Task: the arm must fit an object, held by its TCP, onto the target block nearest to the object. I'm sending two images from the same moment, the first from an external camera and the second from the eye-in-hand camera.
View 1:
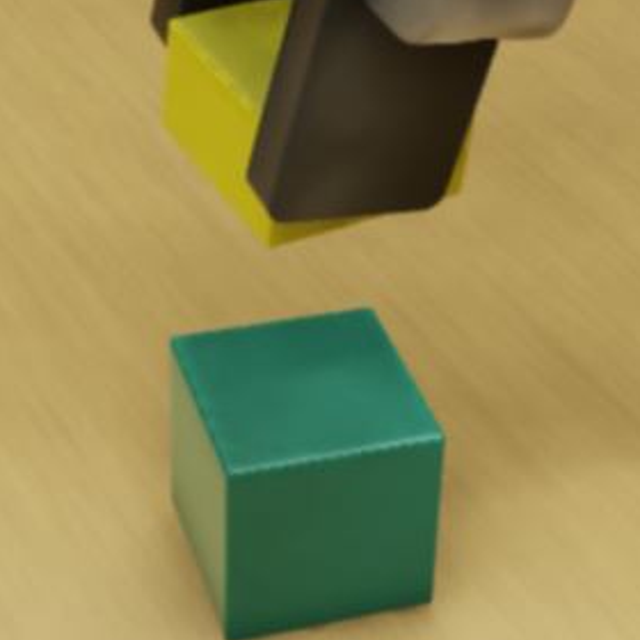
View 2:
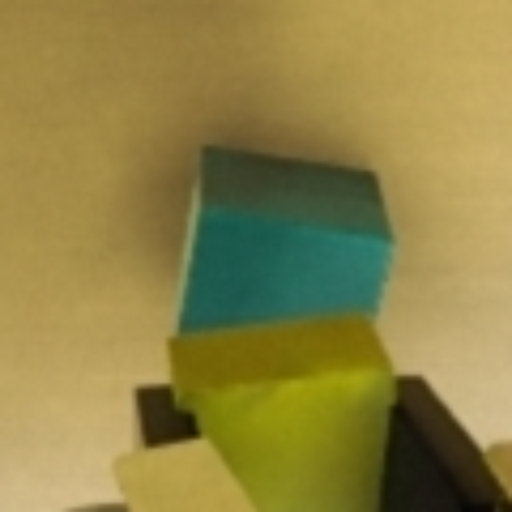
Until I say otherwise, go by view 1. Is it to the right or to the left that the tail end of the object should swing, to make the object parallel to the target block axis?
left
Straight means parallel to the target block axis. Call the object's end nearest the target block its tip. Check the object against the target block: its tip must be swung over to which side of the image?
Right
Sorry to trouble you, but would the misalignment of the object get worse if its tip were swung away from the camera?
Yes
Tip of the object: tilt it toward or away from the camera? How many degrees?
Toward, 6°
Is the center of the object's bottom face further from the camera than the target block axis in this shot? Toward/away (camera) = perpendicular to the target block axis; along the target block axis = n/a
yes
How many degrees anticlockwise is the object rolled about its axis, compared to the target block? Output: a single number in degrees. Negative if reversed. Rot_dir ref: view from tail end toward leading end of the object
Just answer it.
14
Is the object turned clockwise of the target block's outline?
No.
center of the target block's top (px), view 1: (303, 384)
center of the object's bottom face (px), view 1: (310, 160)
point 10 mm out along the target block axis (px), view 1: (305, 317)
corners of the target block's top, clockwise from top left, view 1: (166, 334), (372, 303), (449, 436), (225, 475)
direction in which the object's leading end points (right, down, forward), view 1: [-0.14, 0.77, 0.63]
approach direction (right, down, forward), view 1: [-0.06, 0.83, 0.55]
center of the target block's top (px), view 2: (281, 308)
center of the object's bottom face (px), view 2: (273, 411)
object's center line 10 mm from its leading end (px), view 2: (286, 452)
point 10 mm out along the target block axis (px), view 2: (283, 340)
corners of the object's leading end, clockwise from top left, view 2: (164, 335), (367, 308), (372, 481), (183, 508)
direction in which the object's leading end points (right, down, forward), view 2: [-0.04, -0.43, 0.90]
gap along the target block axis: 30.8 mm
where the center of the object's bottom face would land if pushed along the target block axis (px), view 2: (267, 302)
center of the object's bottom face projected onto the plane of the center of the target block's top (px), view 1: (303, 373)
